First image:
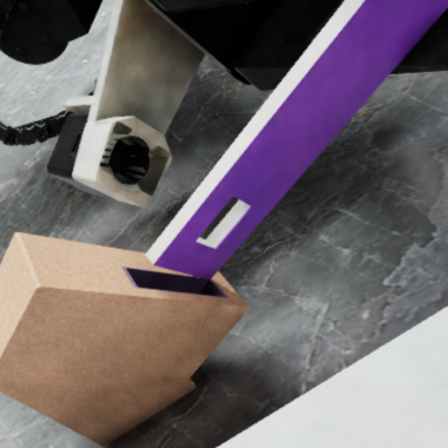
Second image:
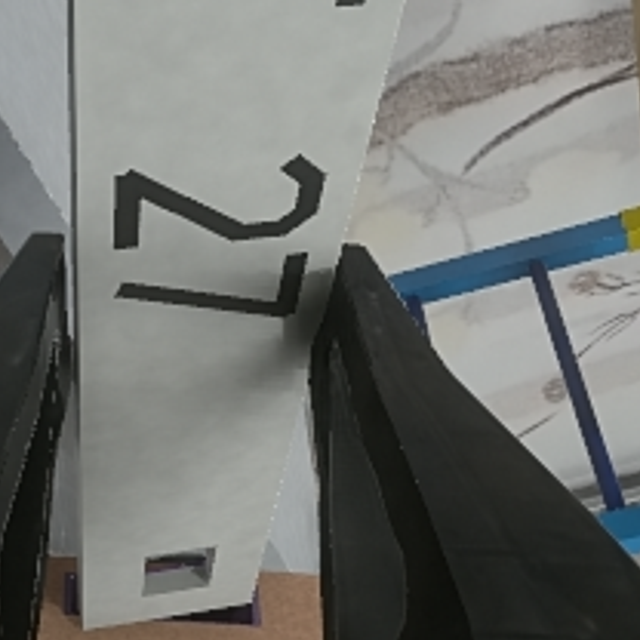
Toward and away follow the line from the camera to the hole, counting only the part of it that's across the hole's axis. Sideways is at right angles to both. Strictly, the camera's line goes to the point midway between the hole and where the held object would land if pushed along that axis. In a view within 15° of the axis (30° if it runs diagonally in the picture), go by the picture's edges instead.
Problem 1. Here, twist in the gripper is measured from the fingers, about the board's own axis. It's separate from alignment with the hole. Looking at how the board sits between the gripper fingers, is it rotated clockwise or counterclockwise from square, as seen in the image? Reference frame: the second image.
Counterclockwise
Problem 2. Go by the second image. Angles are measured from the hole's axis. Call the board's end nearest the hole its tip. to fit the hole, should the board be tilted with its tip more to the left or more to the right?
left
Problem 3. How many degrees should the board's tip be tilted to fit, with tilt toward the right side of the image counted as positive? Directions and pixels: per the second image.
-8°
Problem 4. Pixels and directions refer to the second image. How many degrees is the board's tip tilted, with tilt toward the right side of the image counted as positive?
8°
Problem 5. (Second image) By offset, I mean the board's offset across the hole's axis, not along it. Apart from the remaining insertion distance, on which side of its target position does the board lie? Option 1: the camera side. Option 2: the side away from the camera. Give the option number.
1
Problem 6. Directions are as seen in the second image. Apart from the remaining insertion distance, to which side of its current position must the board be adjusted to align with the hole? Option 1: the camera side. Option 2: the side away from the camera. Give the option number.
2
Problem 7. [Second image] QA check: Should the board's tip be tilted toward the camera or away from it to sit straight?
The tip should be tilted 7° toward the camera.
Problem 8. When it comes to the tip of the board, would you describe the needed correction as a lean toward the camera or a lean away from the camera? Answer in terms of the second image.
Toward
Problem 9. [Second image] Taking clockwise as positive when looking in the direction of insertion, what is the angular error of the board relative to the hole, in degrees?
-9°
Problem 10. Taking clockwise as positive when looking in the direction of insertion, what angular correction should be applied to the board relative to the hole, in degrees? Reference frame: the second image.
9°
